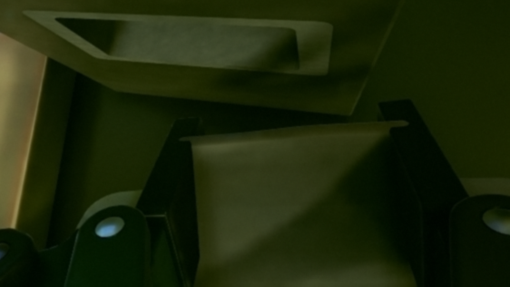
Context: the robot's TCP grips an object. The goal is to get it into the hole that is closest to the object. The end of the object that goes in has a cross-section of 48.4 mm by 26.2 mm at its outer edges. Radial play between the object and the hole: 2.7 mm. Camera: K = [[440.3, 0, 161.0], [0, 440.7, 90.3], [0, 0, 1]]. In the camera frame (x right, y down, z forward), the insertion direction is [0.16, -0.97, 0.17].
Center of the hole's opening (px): [181, 45]
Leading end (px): [288, 128]
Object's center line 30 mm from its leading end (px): [299, 261]
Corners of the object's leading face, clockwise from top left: [176, 132], [412, 118], [390, 125], [202, 136]
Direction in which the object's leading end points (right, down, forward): [-0.04, -0.99, 0.15]
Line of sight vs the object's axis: 87.2°
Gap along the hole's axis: 1.57 cm
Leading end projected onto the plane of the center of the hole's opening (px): [295, 64]

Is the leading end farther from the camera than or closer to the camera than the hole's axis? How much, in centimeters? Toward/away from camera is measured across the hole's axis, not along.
Farther, 0.51 cm

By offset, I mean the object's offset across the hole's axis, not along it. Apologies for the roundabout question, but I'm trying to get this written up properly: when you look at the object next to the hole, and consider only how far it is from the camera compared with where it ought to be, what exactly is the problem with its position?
It's too far from the camera

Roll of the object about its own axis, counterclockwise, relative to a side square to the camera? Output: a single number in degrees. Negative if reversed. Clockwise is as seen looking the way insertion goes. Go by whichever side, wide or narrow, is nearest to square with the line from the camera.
2.8

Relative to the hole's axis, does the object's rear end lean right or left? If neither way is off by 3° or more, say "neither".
Right

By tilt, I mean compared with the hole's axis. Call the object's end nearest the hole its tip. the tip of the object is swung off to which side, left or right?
left

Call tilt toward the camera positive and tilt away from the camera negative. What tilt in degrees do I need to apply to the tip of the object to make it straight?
-2.9°
